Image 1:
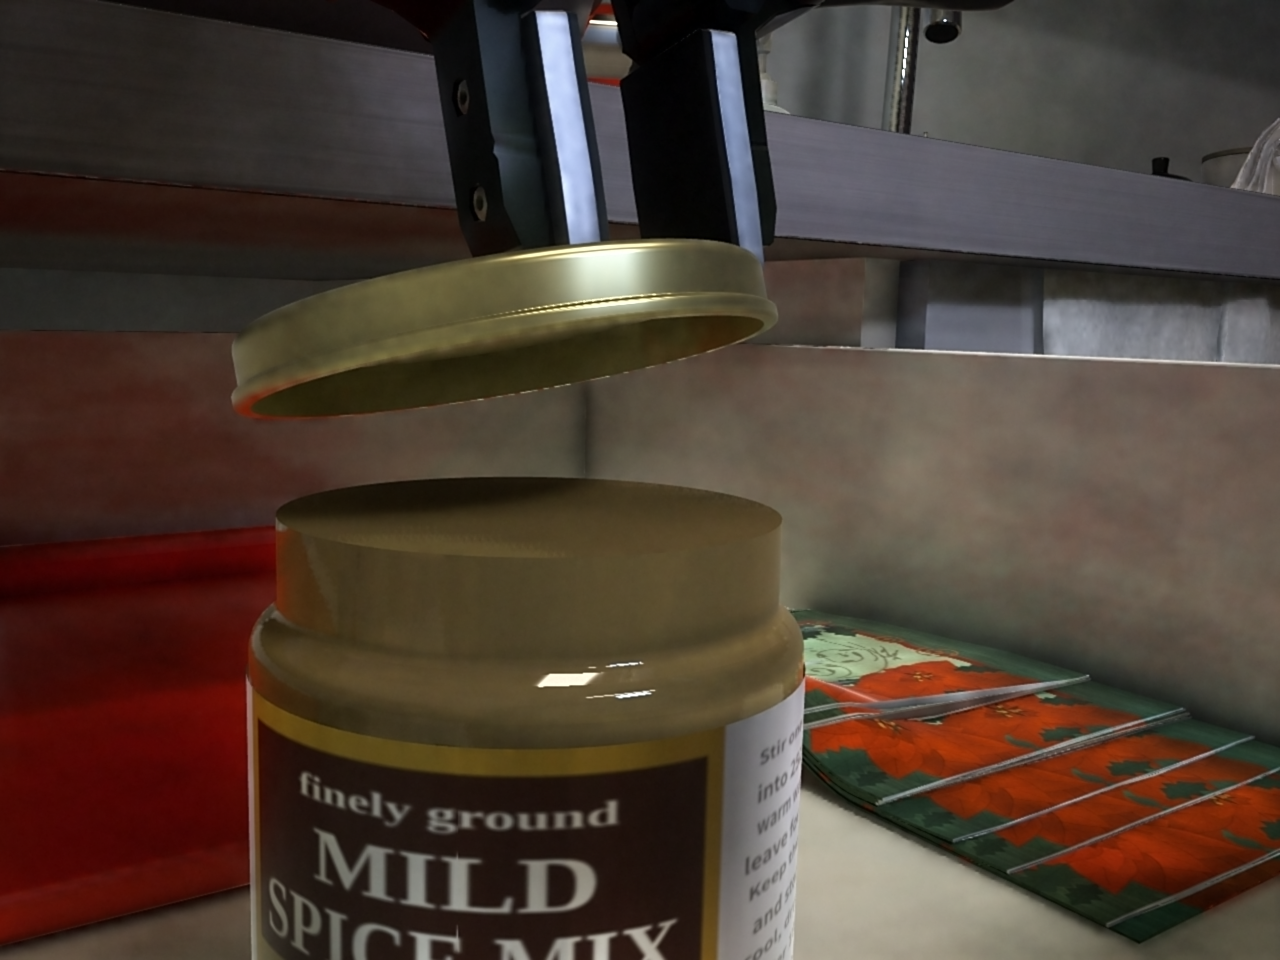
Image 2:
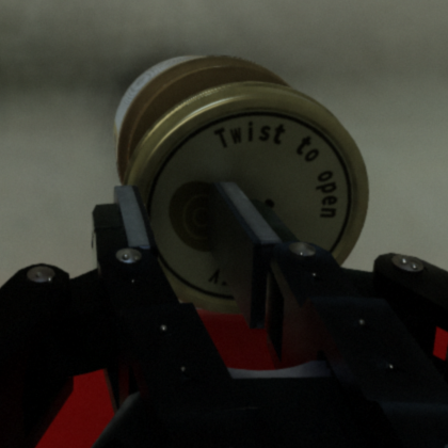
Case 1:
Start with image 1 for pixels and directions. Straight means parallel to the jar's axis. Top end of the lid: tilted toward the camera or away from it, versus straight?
Away

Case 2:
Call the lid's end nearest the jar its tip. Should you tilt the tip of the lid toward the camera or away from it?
away

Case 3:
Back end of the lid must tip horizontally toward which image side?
Right

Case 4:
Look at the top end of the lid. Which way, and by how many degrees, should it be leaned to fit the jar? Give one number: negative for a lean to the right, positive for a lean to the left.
-11°

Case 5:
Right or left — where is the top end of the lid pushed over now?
It is pushed over to the left.

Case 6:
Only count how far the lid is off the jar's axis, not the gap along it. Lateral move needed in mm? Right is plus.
3 mm

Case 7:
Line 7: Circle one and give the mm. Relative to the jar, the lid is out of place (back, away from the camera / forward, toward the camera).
Back, away from the camera, 6 mm

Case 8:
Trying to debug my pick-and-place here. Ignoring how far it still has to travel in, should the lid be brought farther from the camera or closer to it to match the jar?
Closer

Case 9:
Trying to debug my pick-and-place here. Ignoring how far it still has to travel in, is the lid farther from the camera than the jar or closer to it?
Farther
